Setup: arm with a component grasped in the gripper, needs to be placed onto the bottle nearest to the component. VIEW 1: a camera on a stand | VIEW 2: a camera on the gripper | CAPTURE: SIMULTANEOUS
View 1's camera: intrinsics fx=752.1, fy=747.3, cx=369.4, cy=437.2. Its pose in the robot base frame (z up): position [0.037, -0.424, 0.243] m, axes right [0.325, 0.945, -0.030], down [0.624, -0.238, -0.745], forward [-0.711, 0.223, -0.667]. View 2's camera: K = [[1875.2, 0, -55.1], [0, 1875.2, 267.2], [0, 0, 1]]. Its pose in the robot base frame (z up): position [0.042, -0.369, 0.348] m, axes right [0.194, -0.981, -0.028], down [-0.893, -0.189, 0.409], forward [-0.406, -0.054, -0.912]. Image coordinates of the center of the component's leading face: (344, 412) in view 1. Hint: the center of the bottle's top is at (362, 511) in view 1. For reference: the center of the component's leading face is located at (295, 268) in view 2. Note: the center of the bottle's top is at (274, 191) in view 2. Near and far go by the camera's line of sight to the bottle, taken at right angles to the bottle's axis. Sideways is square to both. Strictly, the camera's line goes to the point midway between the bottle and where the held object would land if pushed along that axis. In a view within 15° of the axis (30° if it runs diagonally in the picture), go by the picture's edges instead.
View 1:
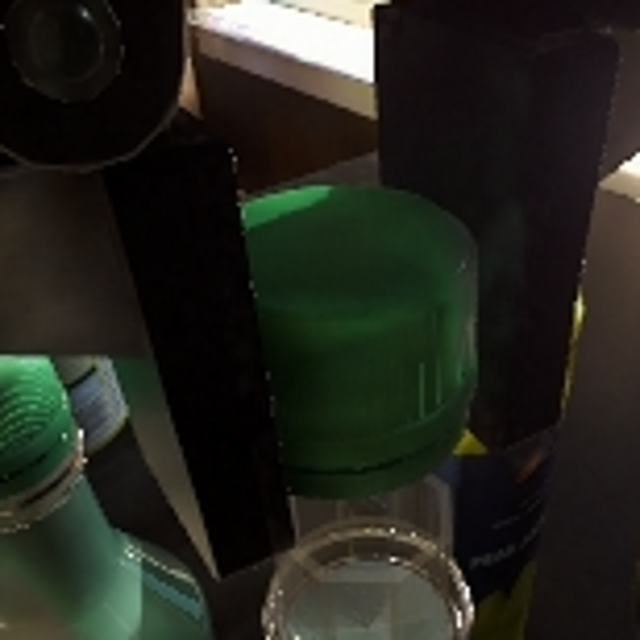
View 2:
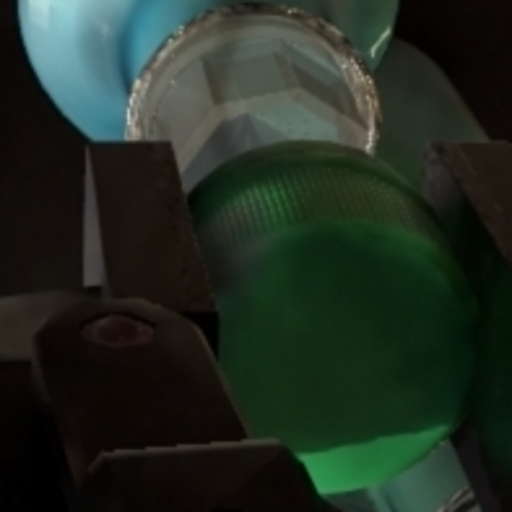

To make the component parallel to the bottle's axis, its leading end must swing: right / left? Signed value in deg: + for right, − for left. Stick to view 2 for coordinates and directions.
+1
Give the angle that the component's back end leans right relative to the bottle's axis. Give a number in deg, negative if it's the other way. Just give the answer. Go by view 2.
+1
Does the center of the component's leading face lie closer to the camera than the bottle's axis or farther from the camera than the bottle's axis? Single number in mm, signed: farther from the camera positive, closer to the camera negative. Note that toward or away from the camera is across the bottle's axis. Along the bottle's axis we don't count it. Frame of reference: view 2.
+2
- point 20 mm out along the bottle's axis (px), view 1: (355, 366)
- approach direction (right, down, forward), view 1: [0.03, 0.74, 0.67]
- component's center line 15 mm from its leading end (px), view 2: (324, 344)
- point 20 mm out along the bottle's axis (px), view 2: (305, 278)
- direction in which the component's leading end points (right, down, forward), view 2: [0.01, -0.41, 0.91]
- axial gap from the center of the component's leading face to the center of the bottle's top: 13 mm
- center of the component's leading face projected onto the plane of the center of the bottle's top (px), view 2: (276, 213)
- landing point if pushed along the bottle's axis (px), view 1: (350, 500)
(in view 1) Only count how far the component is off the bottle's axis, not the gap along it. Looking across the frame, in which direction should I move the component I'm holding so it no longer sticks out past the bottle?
To the right.
